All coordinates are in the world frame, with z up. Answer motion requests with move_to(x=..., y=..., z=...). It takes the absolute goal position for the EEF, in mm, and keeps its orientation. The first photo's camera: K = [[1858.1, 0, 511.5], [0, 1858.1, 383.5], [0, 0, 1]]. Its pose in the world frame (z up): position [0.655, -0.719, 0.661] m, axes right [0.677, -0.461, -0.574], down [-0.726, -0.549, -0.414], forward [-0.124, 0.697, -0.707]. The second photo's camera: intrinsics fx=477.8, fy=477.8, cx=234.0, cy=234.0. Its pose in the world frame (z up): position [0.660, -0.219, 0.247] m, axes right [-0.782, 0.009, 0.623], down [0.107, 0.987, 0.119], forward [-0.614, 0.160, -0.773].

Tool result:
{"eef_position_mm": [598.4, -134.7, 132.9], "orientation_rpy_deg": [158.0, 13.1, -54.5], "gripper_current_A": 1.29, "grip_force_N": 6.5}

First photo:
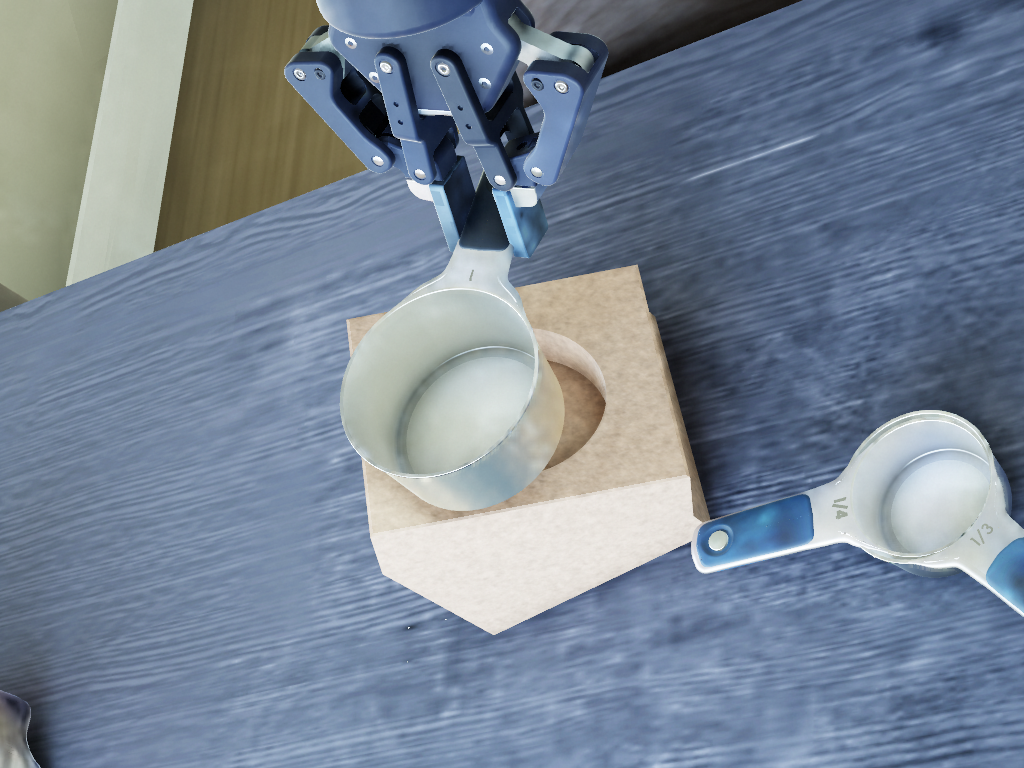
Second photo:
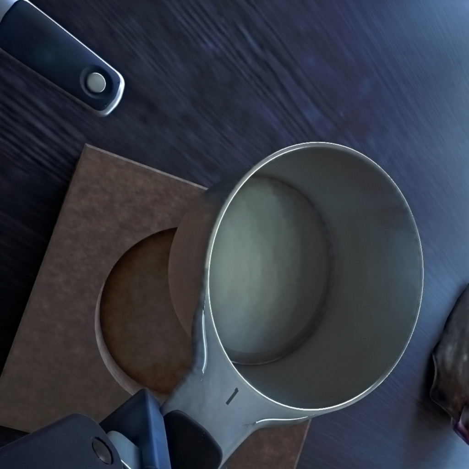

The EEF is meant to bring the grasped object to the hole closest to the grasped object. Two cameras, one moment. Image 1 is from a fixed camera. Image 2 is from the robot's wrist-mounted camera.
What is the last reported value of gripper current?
1.29 A
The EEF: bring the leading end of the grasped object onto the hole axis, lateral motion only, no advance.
move_to(x=622.8, y=-112.3, z=124.0)
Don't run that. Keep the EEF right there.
move_to(x=598.4, y=-134.7, z=132.9)
